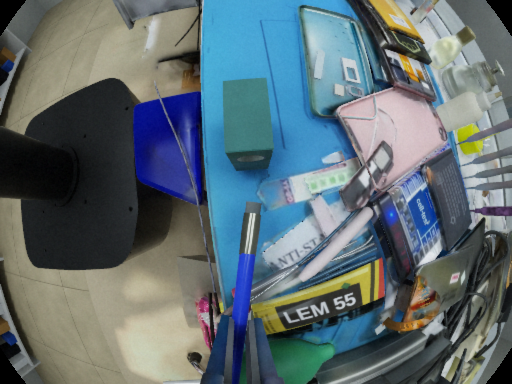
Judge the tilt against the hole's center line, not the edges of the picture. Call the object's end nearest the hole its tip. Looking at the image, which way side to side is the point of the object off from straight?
Right

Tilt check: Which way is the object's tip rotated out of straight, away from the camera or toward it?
The tip is rotated 7° away from the camera.

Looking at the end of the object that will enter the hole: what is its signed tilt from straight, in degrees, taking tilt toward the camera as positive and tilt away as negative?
-7°

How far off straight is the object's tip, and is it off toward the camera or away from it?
7°, away from the camera
